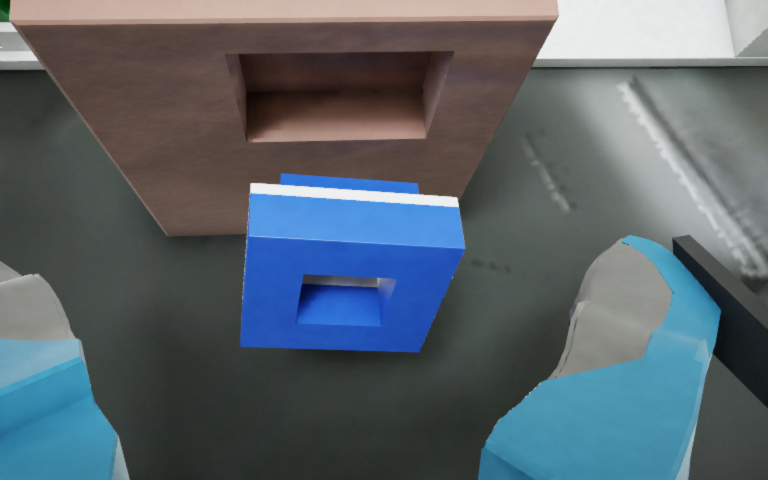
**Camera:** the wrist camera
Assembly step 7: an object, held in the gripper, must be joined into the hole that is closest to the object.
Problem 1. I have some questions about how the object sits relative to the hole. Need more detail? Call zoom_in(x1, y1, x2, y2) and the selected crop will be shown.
zoom_in(180, 0, 580, 400)
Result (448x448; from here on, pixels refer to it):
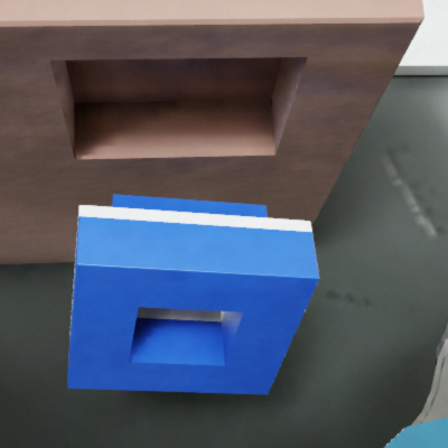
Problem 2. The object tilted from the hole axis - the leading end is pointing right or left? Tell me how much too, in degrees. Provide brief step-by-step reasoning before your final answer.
Leading end at (180, 246)
20 mm back along its center line: (183, 325)
If it were straight, that would be at (184, 339)
The difference has a component of 0.1 px left
At about 4.92 px/mm, that's 0.1 / 4.92 = 0.0 mm
Its back end leans asin(0.0 / 20) = 0° that way
Answer: 0°
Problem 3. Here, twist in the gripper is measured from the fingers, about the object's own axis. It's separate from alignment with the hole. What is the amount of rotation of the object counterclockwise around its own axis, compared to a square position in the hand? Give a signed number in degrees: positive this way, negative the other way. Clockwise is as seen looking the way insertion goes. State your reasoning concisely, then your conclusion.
Across its leading end, its midline runs from (107, 242) to (251, 251)
Square in the fingers, that would run from (107, 249) to (252, 244)
So it's rolled about 9° clockwise
Answer: -9
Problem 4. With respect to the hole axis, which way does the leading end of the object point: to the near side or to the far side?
Far side
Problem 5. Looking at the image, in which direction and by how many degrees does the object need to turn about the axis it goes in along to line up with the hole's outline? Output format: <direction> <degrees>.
counterclockwise 7
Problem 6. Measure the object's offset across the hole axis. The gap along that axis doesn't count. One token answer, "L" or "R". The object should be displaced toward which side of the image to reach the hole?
R
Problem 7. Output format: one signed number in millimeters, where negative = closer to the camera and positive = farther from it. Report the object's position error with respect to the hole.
18.6
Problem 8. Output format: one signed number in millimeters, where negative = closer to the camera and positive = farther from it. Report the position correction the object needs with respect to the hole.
-18.6
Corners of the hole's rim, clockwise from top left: (50, 60), (307, 57), (275, 155), (74, 159)
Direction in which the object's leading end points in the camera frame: [-0.06, -0.80, 0.60]
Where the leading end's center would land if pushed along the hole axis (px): (176, 150)
